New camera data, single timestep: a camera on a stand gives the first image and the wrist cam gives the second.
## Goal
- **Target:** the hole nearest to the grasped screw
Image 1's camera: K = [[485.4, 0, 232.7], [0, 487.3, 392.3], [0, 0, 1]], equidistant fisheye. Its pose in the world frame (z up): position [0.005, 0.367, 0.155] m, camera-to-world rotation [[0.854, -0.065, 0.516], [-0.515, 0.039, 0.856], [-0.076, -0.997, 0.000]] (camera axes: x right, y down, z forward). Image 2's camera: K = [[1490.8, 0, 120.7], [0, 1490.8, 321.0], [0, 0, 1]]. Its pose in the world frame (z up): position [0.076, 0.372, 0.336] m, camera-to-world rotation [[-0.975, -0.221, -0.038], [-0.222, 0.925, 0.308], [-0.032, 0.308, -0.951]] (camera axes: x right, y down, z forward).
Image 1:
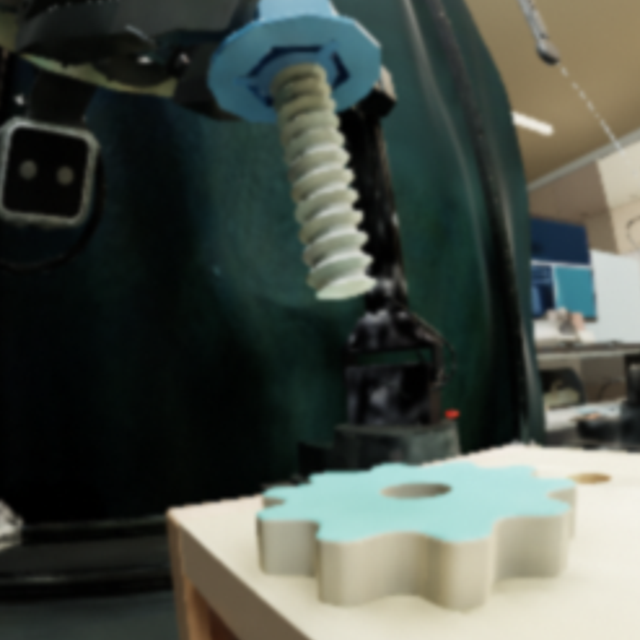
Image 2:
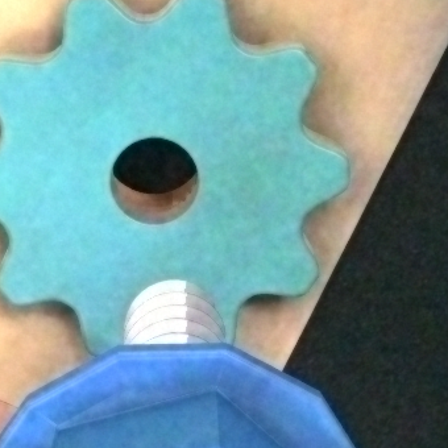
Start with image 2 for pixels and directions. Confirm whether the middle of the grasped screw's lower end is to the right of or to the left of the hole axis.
right
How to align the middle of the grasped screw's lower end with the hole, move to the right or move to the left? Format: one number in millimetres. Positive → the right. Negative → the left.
-2.5
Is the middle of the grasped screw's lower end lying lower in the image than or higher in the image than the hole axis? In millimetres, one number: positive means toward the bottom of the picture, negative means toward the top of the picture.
+9.1
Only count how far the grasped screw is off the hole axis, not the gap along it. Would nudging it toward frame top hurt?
No
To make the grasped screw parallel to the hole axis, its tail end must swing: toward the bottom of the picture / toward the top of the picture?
up
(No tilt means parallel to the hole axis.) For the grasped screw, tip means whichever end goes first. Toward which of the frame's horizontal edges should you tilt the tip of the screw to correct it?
Toward the bottom edge
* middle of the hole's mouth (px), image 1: [415, 489]
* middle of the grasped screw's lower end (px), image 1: [346, 293]
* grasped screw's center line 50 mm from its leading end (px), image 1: [295, 61]
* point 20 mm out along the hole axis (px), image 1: [409, 365]
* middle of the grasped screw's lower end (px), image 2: [171, 319]
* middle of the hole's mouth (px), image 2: [154, 181]
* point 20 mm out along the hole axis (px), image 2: [152, 217]
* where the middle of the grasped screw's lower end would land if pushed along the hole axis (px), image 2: [171, 246]
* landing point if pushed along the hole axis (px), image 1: [361, 489]
